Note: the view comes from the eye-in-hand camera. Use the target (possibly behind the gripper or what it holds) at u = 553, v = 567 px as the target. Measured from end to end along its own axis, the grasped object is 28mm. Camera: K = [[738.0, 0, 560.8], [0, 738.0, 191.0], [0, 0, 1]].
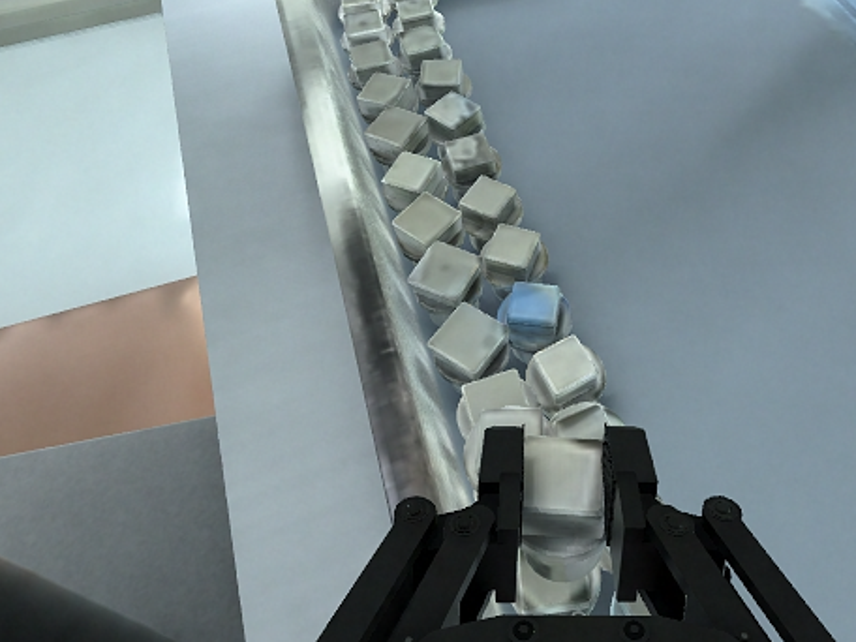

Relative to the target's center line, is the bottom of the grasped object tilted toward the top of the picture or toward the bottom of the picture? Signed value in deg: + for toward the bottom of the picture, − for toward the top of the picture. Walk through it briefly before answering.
Bottom at [563, 544]
20 mm back along its center line: [562, 494]
If it were straight, that would be at [562, 517]
The difference has a component of 23.8 px toward the top of the picture
At about 4.63 px/mm, that's 23.8 / 4.63 = 5.1 mm
Its tail end leans asin(5.1 / 20) = 15° that way, so its bottom points toward the bottom of the picture
=> 15
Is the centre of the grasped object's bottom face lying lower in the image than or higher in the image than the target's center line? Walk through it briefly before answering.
Bottom at [563, 544], target at [553, 567]
Gap along the axis ≈ 28.3 mm
Pushed straight on, it lands at [563, 574]
Its miss has a component of 7.5 px toward the bottom of the picture
Scale that way ≈ 4.03 px/mm
Offset = 7.5 / 4.03 = 1.9 mm
=> lower
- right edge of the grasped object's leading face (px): [603, 544]
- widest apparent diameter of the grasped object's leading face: 81 px
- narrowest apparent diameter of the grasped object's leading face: 78 px
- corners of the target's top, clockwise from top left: [516, 536], [581, 527], [591, 600], [522, 609]
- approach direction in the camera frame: [0.01, 0.65, 0.76]
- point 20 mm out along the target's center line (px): [551, 546]
